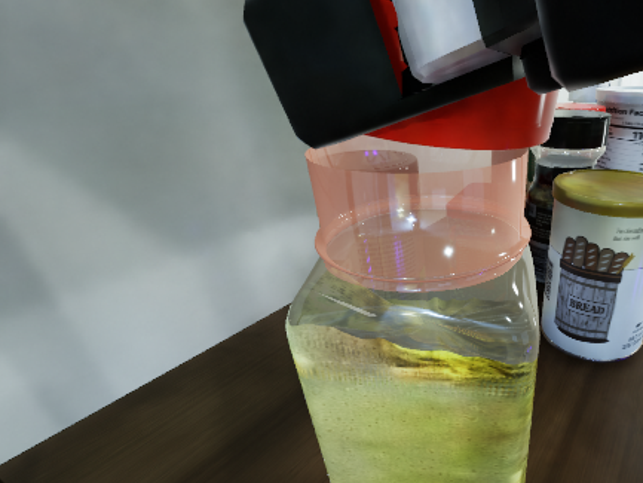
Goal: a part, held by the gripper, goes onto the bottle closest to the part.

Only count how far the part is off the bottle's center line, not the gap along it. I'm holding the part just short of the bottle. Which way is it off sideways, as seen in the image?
Right.

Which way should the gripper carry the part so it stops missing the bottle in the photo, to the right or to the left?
It should carry it to the left.

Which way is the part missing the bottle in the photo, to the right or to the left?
It's missing it to the right.

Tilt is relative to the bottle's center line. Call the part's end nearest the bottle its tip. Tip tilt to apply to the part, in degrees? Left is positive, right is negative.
-8°

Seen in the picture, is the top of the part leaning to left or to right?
right

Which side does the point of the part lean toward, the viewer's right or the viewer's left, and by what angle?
The viewer's left, 8°

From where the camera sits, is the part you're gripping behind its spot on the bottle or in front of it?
Behind

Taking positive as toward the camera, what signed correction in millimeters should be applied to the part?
+4.7 mm

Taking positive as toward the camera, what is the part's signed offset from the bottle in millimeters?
-4.7 mm

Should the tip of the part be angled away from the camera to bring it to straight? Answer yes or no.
no

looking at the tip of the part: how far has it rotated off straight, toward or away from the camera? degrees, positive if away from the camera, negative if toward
+4°
